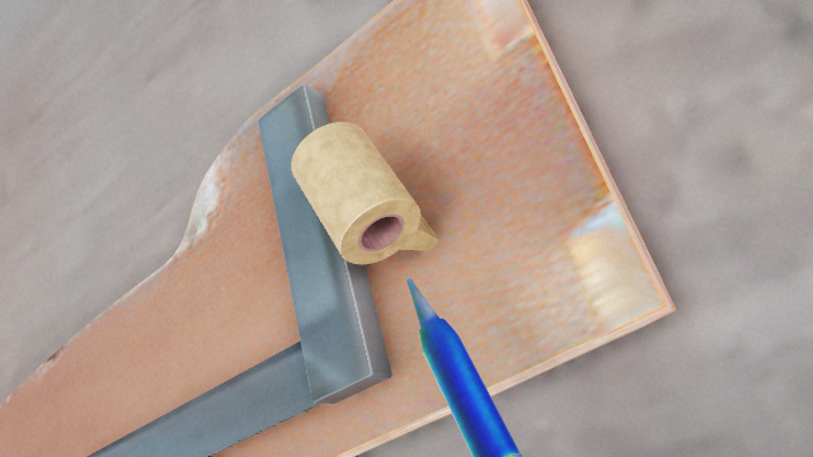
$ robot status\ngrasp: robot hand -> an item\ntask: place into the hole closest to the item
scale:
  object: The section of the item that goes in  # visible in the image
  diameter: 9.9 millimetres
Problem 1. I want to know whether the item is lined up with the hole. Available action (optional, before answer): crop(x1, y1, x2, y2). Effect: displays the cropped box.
crop(300, 140, 520, 360)
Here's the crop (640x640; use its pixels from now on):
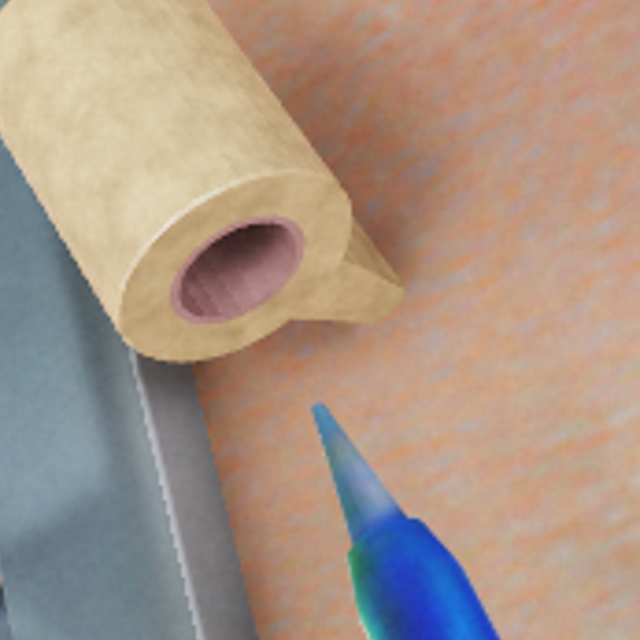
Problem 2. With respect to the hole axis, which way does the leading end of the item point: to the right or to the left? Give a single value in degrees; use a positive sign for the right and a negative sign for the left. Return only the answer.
5.7
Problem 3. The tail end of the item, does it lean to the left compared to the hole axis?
Yes
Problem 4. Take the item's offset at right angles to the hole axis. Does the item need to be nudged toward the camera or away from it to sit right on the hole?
Away from it
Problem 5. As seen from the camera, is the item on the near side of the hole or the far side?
near
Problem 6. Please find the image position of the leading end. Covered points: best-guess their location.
[317, 407]
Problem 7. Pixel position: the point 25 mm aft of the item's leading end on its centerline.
[413, 597]
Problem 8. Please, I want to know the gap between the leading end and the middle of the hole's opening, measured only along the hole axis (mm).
26.2 mm
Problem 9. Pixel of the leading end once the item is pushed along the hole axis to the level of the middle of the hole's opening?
[207, 240]
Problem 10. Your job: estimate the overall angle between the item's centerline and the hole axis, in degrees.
6.6°
